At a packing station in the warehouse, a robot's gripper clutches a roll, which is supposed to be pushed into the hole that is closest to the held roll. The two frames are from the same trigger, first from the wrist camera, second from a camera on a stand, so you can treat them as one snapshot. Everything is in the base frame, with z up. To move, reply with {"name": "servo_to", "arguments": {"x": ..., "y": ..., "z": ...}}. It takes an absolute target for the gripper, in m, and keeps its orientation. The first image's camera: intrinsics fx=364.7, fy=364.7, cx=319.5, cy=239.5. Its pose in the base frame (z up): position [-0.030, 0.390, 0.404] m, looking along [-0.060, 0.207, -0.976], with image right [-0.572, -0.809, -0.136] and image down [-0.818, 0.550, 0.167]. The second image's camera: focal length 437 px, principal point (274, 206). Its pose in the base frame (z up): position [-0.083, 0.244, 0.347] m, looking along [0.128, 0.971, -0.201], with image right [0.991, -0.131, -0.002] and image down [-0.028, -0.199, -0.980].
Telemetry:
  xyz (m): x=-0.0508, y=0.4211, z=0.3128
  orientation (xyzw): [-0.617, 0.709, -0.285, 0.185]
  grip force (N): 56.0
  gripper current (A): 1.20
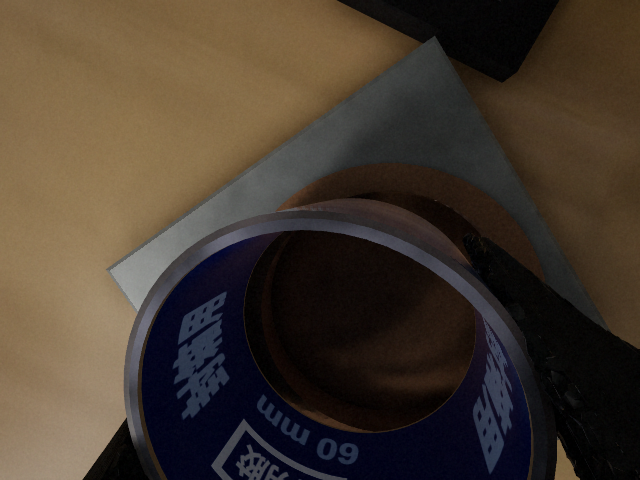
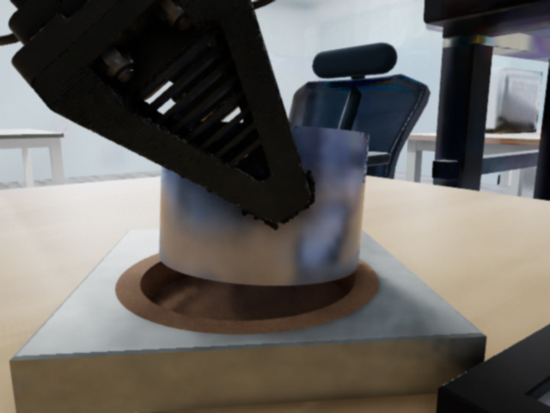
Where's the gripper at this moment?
x=-0.0508, y=0.4211, z=0.3128
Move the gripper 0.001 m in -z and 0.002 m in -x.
{"name": "servo_to", "arguments": {"x": -0.0528, "y": 0.4211, "z": 0.3118}}
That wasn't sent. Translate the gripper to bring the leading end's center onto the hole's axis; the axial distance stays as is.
{"name": "servo_to", "arguments": {"x": -0.0560, "y": 0.4117, "z": 0.3128}}
